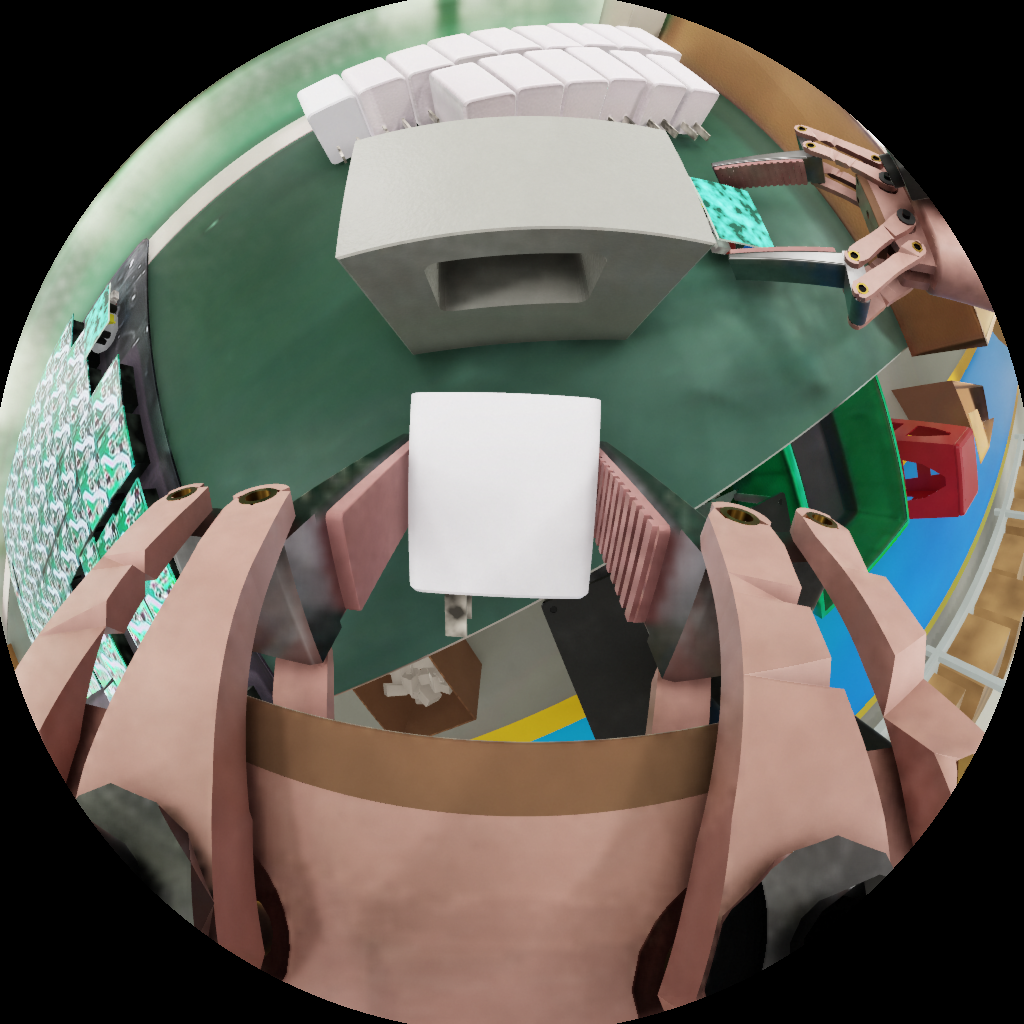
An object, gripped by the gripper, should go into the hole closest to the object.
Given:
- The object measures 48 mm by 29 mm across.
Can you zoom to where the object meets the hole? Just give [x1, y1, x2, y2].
[160, 170, 790, 800]
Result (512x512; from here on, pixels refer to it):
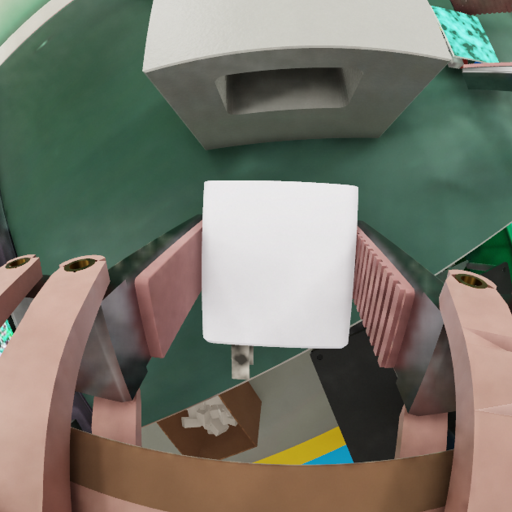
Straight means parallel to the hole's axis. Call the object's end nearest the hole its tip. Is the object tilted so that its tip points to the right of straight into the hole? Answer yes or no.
yes
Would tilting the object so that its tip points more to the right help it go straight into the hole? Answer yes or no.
no
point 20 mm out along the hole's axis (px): (294, 138)
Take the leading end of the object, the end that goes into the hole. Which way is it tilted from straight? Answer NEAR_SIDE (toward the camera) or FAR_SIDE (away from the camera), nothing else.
NEAR_SIDE
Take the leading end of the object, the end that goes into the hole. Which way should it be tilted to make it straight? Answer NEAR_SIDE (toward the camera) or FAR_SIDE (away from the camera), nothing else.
FAR_SIDE
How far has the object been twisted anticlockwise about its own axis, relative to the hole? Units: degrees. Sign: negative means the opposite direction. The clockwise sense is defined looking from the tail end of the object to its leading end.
+1
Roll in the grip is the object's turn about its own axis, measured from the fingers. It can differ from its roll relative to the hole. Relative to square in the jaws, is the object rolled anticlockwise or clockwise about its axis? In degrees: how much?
anticlockwise, 1°
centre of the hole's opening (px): (289, 91)
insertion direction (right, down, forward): [-0.09, -0.99, -0.10]
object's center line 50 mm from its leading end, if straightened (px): (294, 332)
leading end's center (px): (281, 188)
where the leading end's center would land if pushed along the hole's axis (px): (272, 92)
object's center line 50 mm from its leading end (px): (276, 330)
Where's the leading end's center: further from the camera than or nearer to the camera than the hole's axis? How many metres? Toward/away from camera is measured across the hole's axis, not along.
nearer, 0.0007 m
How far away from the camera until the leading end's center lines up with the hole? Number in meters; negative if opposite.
+0.0007
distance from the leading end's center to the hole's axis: 0.0062 m
